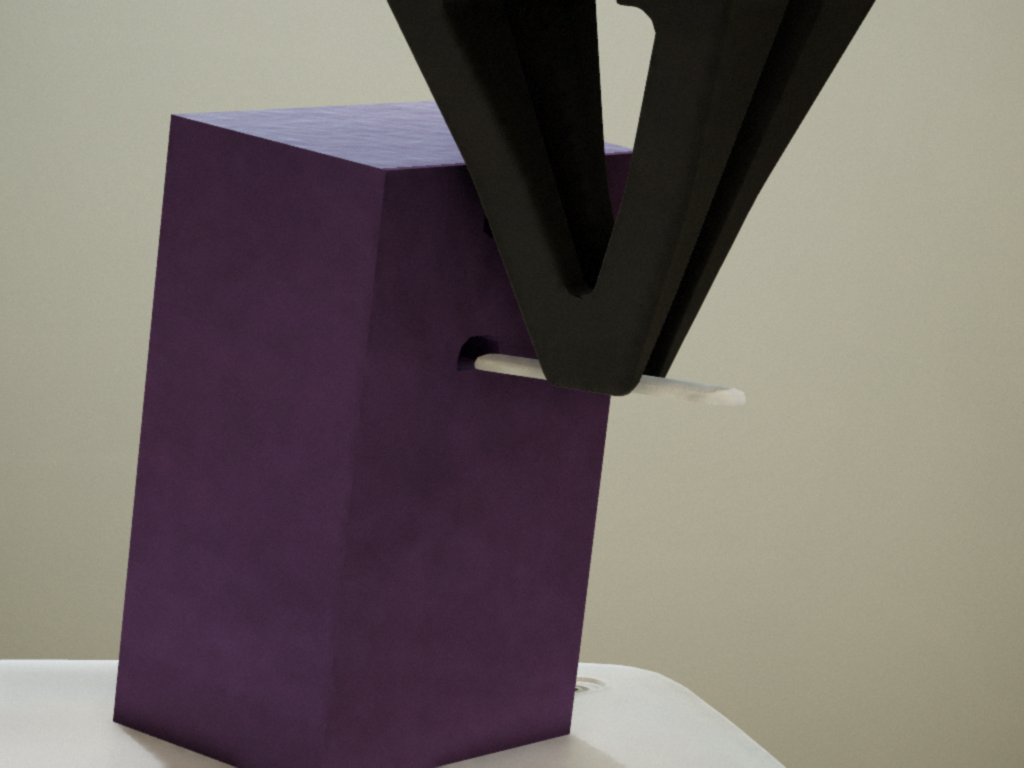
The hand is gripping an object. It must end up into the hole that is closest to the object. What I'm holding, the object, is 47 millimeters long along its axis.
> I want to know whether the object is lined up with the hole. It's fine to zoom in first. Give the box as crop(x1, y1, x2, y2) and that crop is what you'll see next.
crop(360, 280, 540, 460)
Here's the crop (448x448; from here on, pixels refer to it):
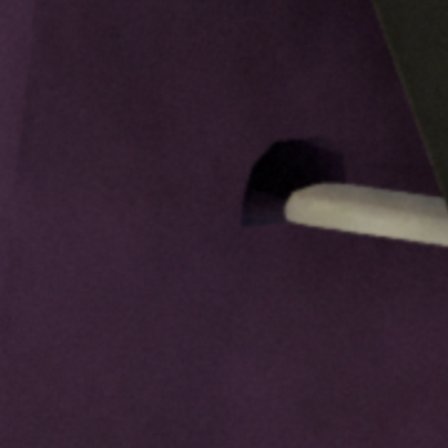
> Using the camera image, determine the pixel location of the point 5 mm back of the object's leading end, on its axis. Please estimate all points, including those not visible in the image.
(361, 207)
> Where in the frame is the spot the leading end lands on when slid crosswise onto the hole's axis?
(341, 193)
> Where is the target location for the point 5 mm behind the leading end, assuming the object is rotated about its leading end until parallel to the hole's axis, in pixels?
(354, 215)
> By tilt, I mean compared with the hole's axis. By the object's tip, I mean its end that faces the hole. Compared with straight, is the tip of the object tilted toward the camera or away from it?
The tip is tilted 6° toward the camera.
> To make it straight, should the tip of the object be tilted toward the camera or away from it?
The tip should be tilted 6° away from the camera.
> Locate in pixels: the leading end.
(293, 197)
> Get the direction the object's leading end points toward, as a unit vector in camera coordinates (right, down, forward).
[-0.83, -0.12, 0.54]
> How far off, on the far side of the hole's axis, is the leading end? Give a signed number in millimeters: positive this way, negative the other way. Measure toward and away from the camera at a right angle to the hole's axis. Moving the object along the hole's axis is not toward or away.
-4
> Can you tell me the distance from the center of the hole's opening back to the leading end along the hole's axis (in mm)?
4 mm
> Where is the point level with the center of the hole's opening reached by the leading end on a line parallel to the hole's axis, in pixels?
(248, 184)
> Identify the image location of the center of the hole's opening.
(295, 180)
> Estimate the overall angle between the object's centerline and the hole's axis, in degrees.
9 degrees
